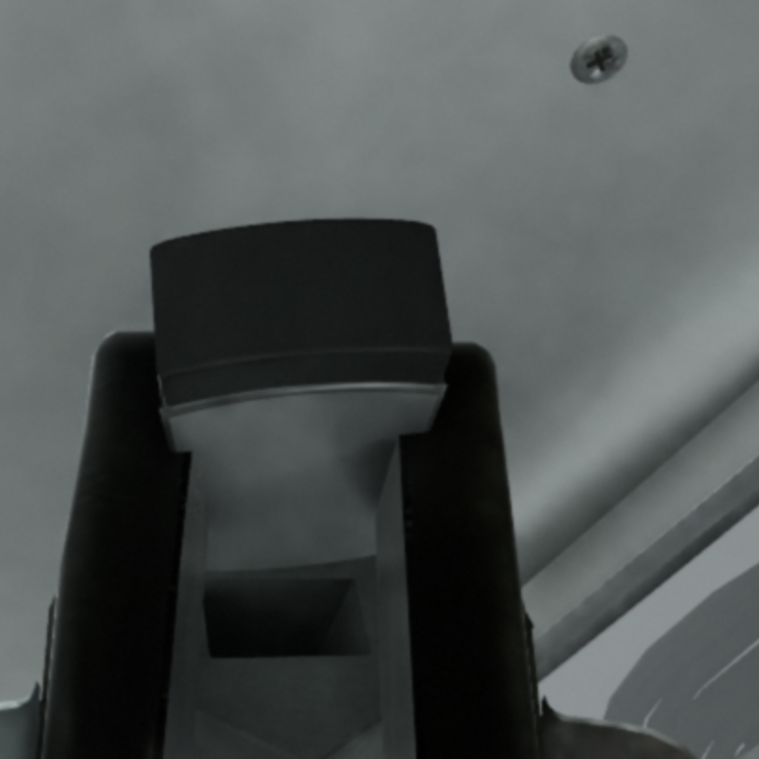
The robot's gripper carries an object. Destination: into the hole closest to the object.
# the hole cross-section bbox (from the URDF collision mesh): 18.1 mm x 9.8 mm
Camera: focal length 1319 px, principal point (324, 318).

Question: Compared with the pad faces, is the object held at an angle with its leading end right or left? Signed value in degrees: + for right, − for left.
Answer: 0
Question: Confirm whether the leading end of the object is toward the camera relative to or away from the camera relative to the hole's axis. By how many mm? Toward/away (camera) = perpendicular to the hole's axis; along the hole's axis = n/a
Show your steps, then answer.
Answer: Leading end at (286, 520), hole at (285, 616)
Gap along the axis ≈ 22.5 mm
Pushed straight in, it lands at (235, 646)
Its miss has a component of 47.5 px toward the camera
Scale that way ≈ 7.88 px/mm
Offset = 47.5 / 7.88 = 6.0 mm
=> 6.0 mm toward
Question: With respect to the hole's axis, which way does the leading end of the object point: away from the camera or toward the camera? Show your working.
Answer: If it were straight, the object would be seen about 39° from end-on
It's seen about 13° from end-on
Its tail end leans 39 - 13 = 26° toward the camera, so its leading end points away from the camera
=> away
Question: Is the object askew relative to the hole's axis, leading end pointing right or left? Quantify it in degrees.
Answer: 4° right
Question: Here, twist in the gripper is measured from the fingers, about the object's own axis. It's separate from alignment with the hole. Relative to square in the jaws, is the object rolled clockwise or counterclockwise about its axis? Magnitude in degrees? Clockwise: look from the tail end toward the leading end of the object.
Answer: 7° counterclockwise
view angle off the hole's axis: 35°
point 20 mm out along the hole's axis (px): (333, 507)
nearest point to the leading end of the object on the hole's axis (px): (340, 491)
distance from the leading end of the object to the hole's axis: 7.1 mm
